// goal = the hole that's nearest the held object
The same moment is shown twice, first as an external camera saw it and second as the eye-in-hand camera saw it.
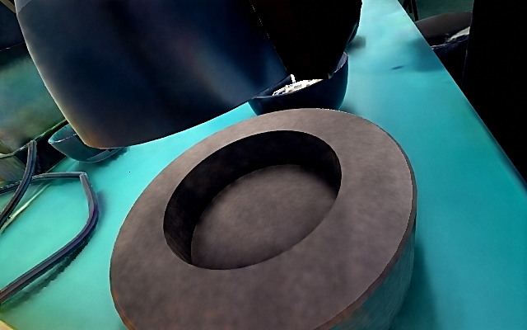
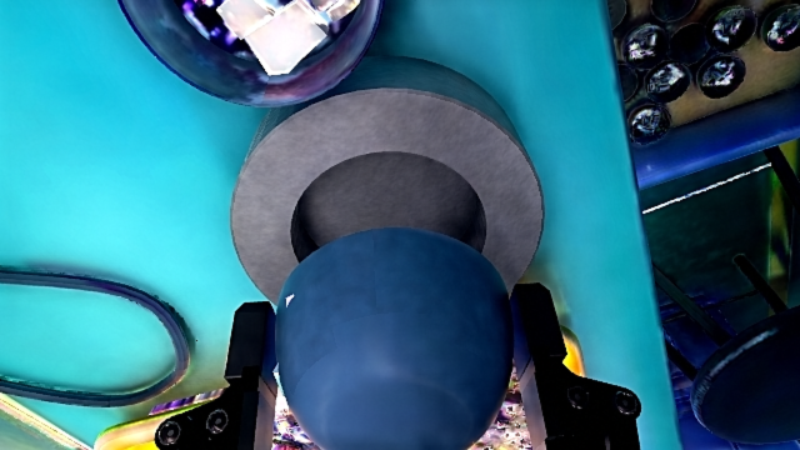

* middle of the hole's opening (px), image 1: (247, 182)
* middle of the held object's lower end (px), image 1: (200, 79)
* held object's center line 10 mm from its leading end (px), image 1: (181, 40)
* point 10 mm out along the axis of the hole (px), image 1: (236, 160)
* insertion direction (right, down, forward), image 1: [0.32, 0.75, 0.58]
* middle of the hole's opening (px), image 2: (389, 238)
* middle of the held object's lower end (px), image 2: (394, 320)
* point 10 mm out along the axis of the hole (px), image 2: (390, 257)
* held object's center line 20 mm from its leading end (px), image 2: (396, 381)
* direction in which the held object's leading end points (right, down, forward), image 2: [-0.04, -0.58, 0.81]
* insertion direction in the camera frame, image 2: [-0.05, -0.59, 0.80]
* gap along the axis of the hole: 37.5 mm
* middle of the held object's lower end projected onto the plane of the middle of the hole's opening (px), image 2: (389, 235)
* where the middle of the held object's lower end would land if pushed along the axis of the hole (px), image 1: (249, 180)
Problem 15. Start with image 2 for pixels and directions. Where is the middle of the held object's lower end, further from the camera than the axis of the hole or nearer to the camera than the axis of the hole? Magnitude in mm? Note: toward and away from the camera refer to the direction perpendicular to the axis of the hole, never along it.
1.2 mm nearer
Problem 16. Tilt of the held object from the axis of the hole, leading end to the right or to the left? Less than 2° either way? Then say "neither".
neither
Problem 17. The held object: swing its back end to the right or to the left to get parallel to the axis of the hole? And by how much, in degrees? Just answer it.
0.2° right
